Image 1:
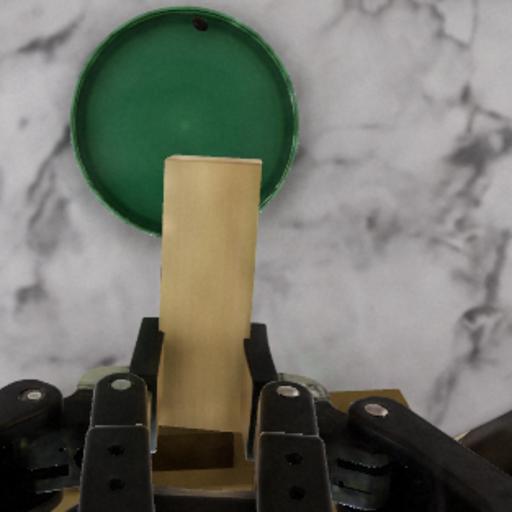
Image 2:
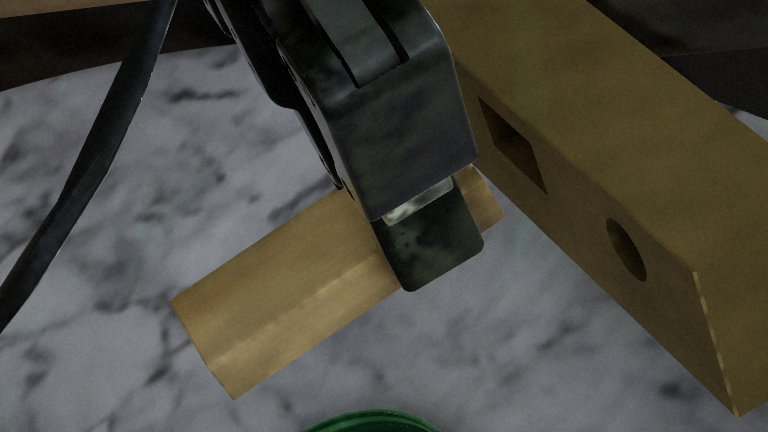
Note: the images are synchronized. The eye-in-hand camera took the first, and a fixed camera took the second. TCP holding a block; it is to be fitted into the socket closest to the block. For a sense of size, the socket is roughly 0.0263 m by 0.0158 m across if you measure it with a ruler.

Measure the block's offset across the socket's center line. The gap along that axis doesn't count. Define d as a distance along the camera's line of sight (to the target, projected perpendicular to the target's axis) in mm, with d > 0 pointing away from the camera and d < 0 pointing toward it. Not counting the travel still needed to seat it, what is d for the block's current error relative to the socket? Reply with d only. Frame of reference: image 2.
4.2
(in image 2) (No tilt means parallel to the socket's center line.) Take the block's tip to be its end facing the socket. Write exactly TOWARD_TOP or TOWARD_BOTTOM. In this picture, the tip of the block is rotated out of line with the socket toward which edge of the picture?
TOWARD_TOP
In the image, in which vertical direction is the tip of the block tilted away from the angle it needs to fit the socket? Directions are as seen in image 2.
Up
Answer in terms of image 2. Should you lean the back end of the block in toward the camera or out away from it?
toward
